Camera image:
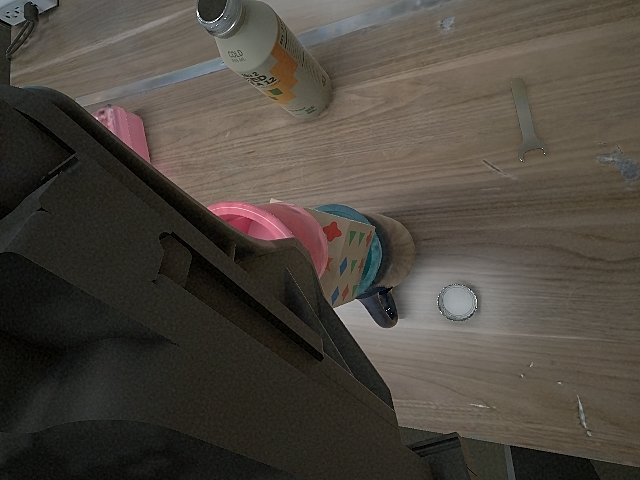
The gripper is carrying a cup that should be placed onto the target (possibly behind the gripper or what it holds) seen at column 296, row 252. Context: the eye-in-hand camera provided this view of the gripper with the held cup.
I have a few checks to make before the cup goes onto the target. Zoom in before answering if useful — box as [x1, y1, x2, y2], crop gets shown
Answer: [180, 140, 430, 390]
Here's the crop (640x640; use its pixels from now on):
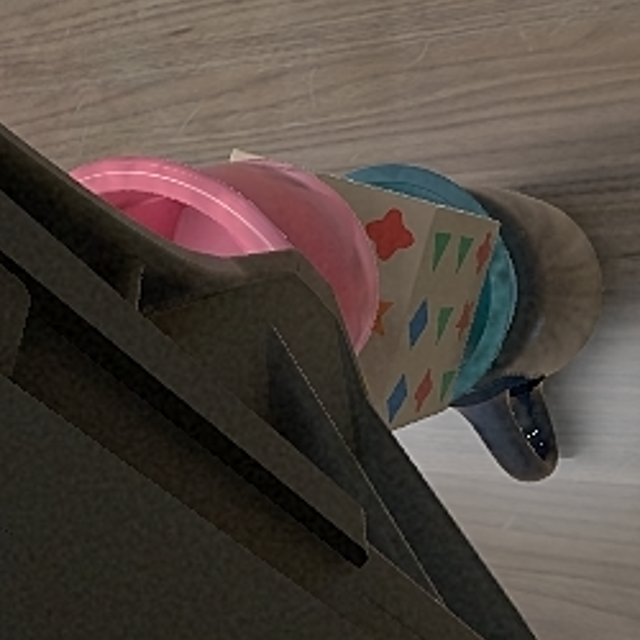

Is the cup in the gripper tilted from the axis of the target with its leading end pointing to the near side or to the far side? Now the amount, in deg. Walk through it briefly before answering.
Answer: Leading end at [271, 273]
10 mm back along its center line: [250, 287]
If it were straight, that would be at [249, 272]
The difference has a component of 0.0 px to the near side
At about 4.04 px/mm, that's 0.0 / 4.04 = 0.0 mm
Its back end leans asin(0.0 / 10) = 0° that way
Answer: 0°

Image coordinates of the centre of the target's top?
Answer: [298, 288]

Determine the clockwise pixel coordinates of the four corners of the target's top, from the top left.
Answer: [231, 146], [439, 204], [371, 443], [174, 363]

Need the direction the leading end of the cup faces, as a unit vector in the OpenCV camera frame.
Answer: [0.38, -0.29, 0.88]

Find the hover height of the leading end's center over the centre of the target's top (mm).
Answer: 15.0

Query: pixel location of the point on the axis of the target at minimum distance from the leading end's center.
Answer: [268, 289]

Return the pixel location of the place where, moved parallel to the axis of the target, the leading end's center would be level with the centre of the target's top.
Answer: [301, 274]

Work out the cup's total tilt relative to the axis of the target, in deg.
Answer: 19
